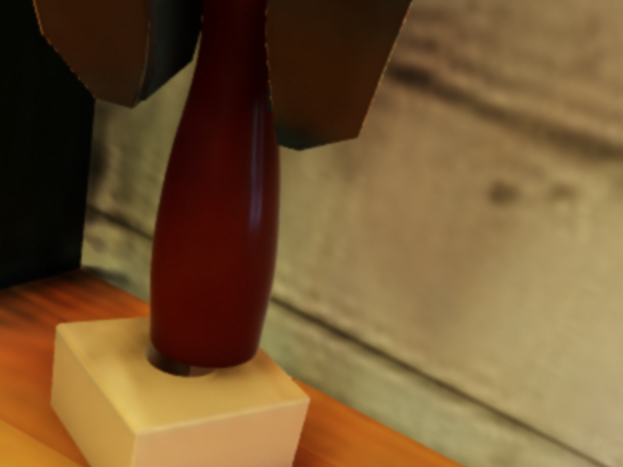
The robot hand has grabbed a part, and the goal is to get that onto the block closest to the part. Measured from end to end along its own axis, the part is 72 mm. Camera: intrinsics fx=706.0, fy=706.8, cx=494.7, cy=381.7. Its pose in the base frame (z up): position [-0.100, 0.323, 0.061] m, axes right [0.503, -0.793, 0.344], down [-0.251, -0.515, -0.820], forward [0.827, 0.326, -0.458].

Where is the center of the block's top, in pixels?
(187, 361)
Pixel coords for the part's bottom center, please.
(205, 343)
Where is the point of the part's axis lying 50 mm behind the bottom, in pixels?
(244, 27)
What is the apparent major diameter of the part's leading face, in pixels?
111 px
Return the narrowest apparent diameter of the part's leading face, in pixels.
50 px
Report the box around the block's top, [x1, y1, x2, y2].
[53, 309, 313, 432]
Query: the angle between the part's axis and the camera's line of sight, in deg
61 degrees
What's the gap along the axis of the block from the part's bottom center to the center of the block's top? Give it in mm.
1.6 mm
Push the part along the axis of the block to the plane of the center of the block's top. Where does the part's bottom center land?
(204, 350)
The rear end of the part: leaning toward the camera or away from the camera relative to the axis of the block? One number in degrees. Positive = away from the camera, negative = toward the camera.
1
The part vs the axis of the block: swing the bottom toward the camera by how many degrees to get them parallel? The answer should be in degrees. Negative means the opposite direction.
-1
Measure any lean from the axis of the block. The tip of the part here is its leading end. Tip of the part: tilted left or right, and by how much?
Right by 3°
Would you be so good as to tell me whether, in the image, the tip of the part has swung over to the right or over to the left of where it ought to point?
It has swung 3° over to the right.
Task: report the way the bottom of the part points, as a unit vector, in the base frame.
[0.02, -0.05, -1.00]
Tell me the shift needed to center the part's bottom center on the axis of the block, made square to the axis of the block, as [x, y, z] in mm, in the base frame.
[-4.3, -1.5, 0.0]
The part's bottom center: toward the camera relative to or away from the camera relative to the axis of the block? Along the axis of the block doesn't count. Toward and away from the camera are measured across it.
Away
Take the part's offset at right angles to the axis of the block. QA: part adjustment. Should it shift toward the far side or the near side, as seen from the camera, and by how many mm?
Near side, 4.1 mm
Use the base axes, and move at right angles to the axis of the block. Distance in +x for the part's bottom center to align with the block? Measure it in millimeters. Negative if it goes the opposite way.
-4.3
